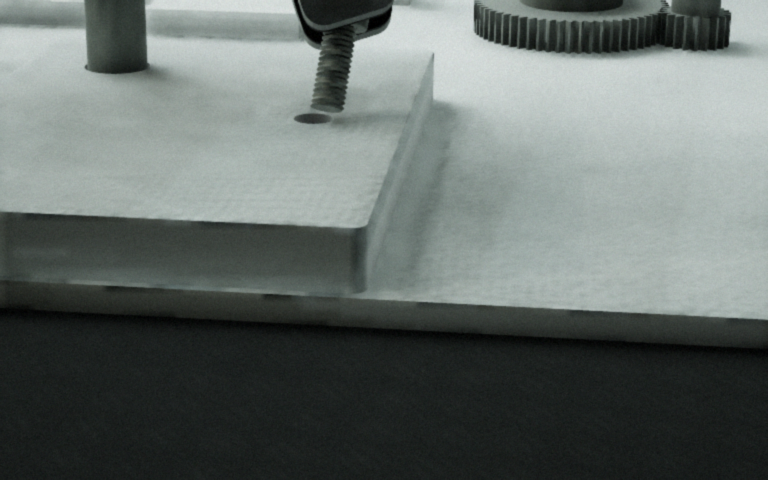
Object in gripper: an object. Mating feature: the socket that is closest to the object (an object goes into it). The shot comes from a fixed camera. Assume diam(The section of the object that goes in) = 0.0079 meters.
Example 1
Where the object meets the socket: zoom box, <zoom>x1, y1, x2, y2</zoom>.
<zoom>240, 0, 410, 170</zoom>
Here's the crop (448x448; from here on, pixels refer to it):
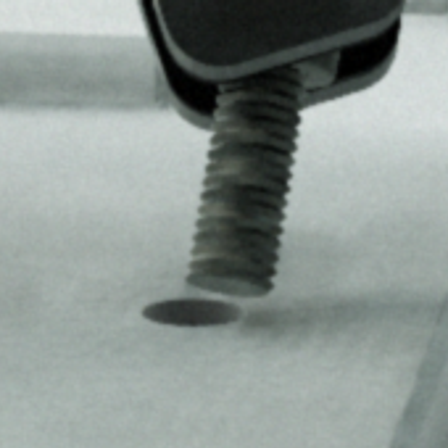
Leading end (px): [229, 286]
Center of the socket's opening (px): [193, 311]
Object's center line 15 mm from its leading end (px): [257, 123]
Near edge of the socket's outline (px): [193, 325]
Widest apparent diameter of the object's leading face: 89 px
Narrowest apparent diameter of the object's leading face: 18 px
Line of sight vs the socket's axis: 74°
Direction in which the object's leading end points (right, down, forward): [-0.16, 0.98, -0.13]
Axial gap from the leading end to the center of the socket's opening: 2.6 mm
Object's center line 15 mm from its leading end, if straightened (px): [228, 120]
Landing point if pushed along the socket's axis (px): [229, 315]
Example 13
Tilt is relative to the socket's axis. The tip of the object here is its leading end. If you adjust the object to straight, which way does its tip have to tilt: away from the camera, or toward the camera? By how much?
Away from the camera, 27 degrees
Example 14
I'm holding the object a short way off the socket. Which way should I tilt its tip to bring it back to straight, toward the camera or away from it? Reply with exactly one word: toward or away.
away
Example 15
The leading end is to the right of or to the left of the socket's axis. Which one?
Right
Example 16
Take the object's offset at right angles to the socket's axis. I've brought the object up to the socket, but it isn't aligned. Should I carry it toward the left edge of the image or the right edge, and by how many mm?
The left edge, 3.2 mm
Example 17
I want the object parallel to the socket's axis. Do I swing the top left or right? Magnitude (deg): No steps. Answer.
Left, 10°
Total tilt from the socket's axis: 28°
